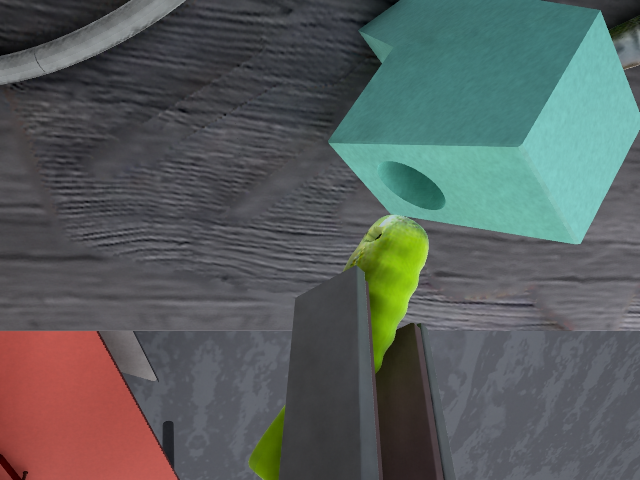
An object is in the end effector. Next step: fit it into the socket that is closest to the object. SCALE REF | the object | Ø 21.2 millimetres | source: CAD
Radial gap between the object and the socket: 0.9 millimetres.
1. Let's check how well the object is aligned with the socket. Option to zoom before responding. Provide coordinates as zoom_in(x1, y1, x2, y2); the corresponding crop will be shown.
zoom_in(350, 90, 550, 290)
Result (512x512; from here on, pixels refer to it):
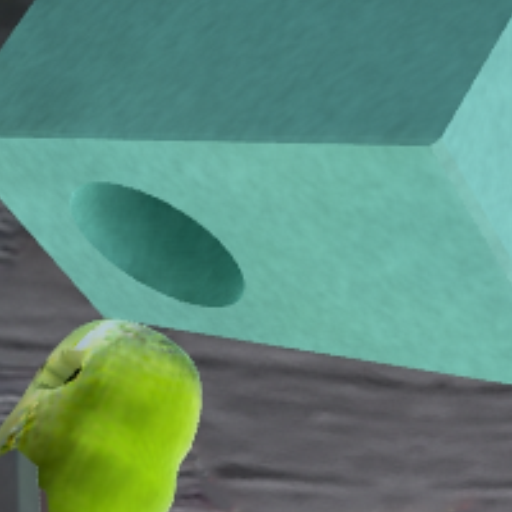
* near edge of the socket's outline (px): (177, 208)
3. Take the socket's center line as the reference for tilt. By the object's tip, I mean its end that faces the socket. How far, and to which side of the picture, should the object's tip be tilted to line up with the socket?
5° to the right
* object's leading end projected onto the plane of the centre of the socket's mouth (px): (199, 258)
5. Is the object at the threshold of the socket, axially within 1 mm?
no
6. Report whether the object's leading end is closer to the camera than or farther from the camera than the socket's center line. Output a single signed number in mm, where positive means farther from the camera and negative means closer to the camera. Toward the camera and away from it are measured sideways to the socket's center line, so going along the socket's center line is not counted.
-3
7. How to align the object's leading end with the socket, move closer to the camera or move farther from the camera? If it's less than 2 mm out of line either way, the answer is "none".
farther
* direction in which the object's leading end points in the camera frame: [0.46, -0.85, 0.25]
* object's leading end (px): (148, 340)
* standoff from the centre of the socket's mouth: 12 mm
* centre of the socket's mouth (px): (155, 246)
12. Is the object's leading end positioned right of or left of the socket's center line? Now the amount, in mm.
5 mm right
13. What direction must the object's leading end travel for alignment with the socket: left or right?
left
